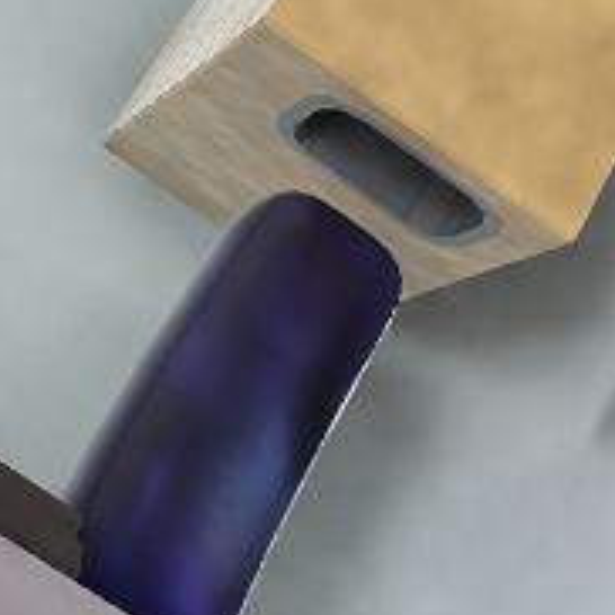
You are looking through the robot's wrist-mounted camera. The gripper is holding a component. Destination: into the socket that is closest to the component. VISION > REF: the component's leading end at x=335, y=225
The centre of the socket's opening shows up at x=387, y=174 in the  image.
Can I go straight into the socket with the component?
Not yet. Swing the component's back end 4° further from the camera, pivoting on its leading end. Shift the component 1.8 mm to the right. Then slide it straight in.

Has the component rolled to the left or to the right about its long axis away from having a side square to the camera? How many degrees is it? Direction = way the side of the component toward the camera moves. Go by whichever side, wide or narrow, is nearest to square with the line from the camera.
14° right
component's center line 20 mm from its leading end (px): x=229, y=408
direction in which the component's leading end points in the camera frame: [0.43, -0.75, 0.50]
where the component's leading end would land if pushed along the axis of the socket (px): x=371, y=165
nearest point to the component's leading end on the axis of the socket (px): x=351, y=235
